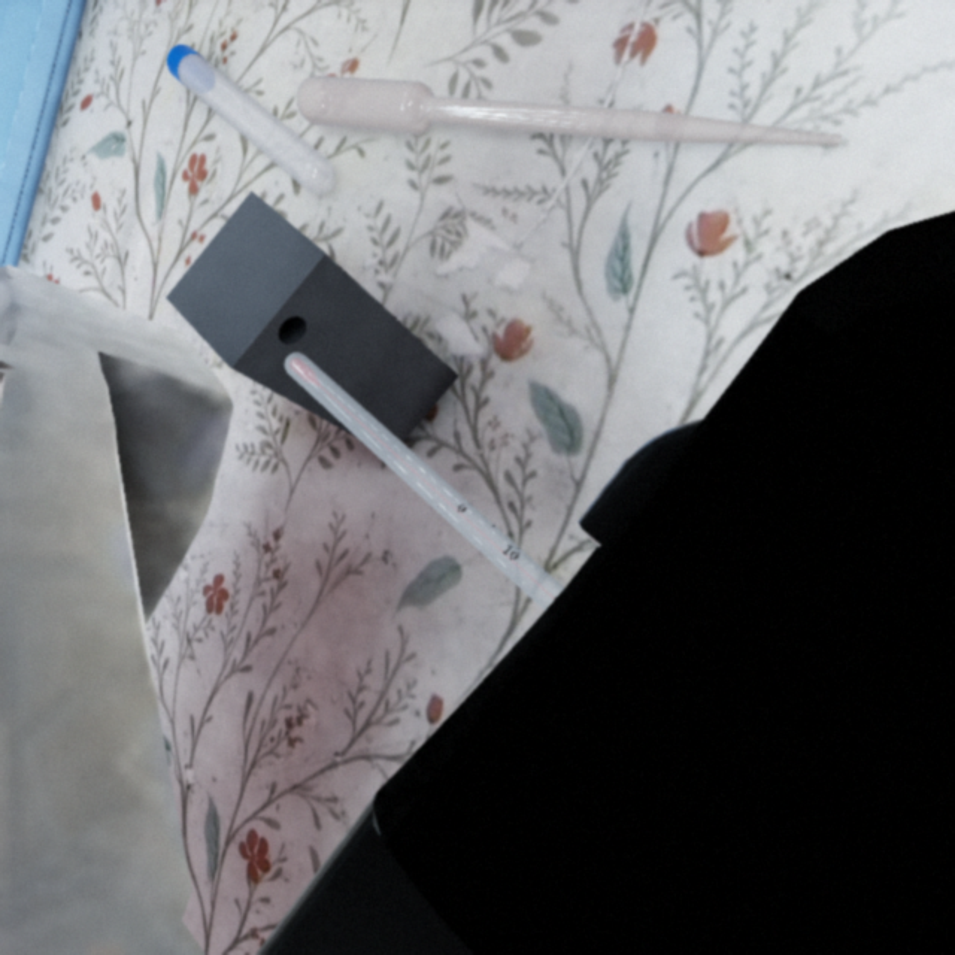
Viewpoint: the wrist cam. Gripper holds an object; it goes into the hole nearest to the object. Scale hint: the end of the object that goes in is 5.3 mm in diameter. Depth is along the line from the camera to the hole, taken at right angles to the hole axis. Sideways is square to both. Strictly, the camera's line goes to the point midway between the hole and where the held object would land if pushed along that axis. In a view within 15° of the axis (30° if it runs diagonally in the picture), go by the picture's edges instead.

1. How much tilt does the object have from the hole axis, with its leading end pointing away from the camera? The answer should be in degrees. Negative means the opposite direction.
-4

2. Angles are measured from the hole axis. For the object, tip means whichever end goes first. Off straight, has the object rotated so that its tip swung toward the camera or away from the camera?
Toward the camera
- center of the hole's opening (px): (292, 330)
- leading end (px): (289, 358)
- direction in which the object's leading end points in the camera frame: [-0.70, -0.60, 0.39]
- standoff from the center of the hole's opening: 3.4 mm
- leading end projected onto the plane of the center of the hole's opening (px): (281, 350)
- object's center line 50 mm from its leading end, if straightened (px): (435, 503)
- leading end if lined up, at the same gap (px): (301, 338)
